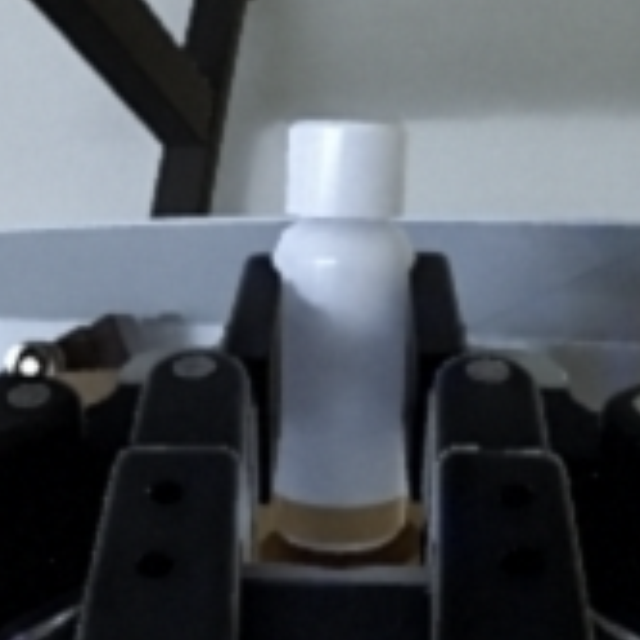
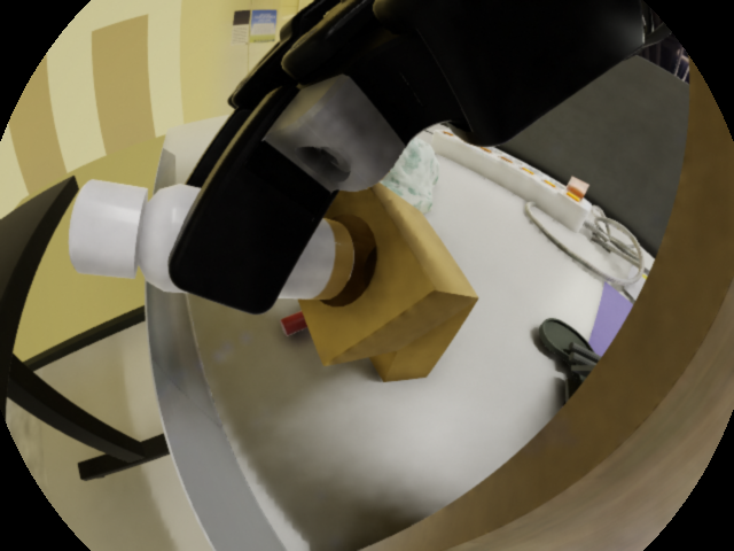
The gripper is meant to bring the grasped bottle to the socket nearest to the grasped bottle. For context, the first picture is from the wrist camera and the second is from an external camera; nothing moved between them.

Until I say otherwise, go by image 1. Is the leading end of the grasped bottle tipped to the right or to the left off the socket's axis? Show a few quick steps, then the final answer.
Leading end at (337, 529)
50 mm back along its center line: (346, 211)
If it were straight, that would be at (307, 214)
The difference has a component of 39.6 px to the right
At about 6.83 px/mm, that's 39.6 / 6.83 = 5.8 mm
Its rear end leans asin(5.8 / 50) = 7° that way, so its leading end points to the left
So: Left
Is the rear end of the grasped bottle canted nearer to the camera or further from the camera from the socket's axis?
Further
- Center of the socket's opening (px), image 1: (340, 544)
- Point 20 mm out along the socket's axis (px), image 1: (328, 426)
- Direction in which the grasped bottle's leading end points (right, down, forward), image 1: [-0.04, 0.96, 0.29]
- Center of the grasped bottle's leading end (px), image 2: (332, 260)
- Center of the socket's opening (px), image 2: (337, 259)
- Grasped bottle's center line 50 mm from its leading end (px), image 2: (137, 233)
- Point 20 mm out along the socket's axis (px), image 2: (280, 246)
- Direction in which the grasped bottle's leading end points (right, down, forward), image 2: [0.69, 0.08, 0.72]
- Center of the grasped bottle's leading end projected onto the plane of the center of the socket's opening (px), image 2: (337, 262)
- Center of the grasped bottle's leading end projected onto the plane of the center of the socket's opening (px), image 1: (338, 542)
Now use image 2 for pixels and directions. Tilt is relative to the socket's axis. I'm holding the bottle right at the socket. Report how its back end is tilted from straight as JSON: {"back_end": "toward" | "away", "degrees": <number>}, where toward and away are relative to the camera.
{"back_end": "away", "degrees": 7}
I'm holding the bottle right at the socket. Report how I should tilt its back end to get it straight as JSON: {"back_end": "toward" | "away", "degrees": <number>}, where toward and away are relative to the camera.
{"back_end": "toward", "degrees": 7}
